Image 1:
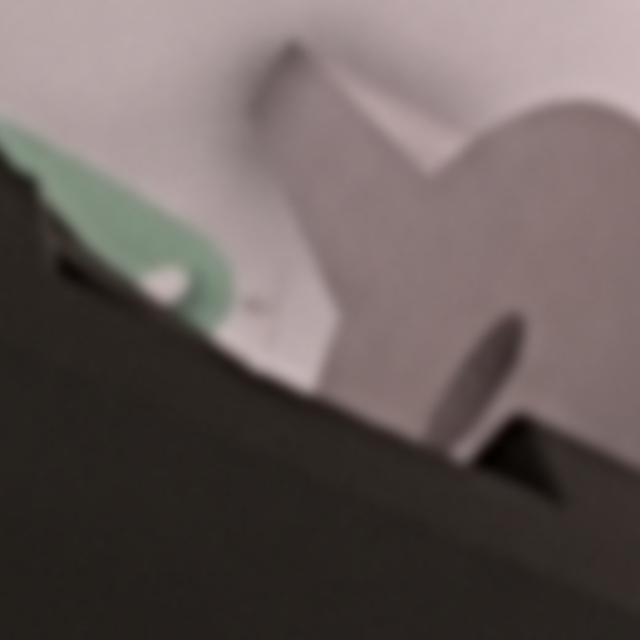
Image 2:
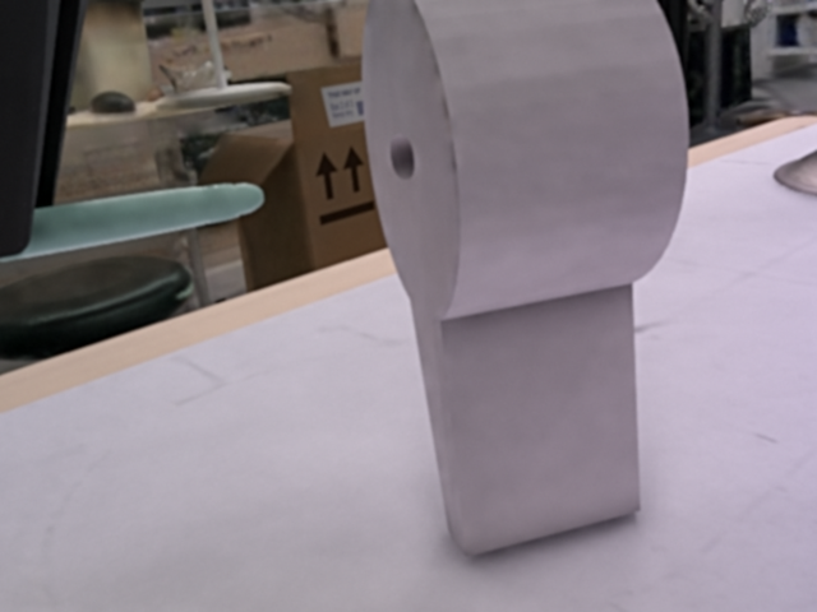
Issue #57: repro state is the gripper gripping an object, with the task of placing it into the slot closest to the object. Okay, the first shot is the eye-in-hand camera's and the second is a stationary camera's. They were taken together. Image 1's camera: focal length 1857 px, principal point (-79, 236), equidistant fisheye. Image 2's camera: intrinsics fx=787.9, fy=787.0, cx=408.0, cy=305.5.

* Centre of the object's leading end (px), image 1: (227, 314)
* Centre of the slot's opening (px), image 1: (473, 388)
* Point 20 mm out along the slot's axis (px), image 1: (329, 326)
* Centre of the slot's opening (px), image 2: (401, 157)
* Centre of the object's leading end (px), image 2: (263, 195)
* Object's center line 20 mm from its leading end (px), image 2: (156, 212)
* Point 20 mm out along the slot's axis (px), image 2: (305, 171)
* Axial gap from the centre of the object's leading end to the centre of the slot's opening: 29.3 mm
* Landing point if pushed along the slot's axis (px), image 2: (409, 173)
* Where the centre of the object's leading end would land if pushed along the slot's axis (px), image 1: (441, 404)
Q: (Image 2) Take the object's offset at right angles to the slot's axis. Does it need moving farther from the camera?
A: Yes.
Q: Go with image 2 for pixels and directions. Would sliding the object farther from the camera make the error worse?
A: No
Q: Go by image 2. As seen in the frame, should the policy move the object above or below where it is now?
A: Above
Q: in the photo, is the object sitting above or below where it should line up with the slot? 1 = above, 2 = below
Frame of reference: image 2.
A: 2
